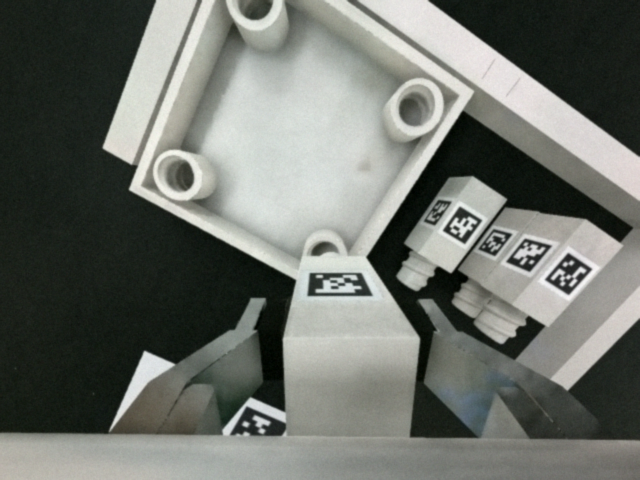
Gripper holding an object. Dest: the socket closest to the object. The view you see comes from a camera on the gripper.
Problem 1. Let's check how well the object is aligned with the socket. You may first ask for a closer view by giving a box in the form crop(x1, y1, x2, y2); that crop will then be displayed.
crop(250, 190, 400, 340)
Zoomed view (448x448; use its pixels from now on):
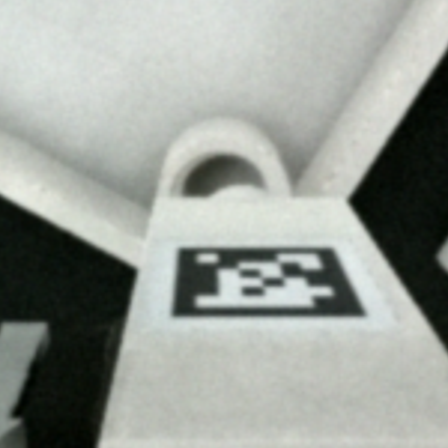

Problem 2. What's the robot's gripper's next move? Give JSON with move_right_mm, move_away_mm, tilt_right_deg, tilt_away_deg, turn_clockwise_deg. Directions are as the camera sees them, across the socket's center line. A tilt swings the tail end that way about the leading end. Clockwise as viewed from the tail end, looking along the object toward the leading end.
{"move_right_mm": -3.8, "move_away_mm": 1.8, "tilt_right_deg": -1, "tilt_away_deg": 0, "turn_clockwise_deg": 0}

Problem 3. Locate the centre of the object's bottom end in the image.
(241, 232)

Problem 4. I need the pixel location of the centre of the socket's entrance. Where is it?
(220, 199)

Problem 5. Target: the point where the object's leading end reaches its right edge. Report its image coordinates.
(291, 228)

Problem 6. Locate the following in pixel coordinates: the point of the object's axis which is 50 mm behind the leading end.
(261, 364)

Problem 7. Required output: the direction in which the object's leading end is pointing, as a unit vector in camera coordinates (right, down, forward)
[-0.01, -0.22, 0.98]

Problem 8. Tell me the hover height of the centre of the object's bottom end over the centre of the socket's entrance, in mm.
29 mm

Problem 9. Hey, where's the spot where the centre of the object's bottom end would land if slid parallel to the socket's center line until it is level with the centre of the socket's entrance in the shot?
(235, 191)
